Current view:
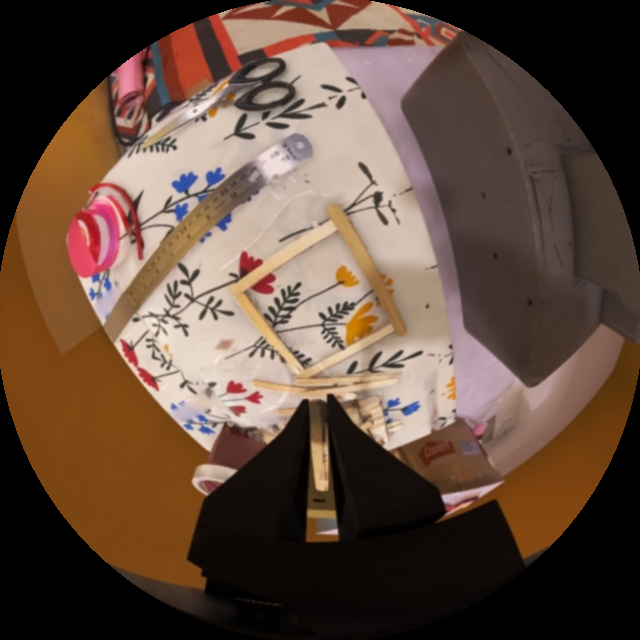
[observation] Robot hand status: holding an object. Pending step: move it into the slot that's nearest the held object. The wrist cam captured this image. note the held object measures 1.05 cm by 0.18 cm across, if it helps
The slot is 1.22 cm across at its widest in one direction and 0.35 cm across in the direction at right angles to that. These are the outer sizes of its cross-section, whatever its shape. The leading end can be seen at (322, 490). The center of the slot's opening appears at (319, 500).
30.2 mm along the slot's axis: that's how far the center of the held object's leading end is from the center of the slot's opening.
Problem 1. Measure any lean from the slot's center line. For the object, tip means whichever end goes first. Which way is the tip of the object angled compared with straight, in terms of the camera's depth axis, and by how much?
Away from the camera, 5°
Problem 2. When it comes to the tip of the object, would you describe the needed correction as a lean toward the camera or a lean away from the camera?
Toward
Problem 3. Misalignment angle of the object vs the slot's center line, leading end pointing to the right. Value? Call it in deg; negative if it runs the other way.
7
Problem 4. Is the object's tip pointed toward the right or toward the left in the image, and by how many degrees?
Toward the right, 7°
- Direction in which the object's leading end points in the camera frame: [0.02, 0.90, 0.43]
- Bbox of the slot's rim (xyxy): [313, 498, 325, 502]
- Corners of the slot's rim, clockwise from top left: (313, 498), (325, 499), (325, 502), (313, 501)
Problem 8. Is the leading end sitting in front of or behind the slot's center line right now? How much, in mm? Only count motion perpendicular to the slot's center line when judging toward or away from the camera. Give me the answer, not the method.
In front, 0.7 mm
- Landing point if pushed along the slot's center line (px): (318, 500)
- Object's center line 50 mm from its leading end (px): (320, 466)
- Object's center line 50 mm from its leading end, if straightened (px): (331, 464)
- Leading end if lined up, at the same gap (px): (323, 489)
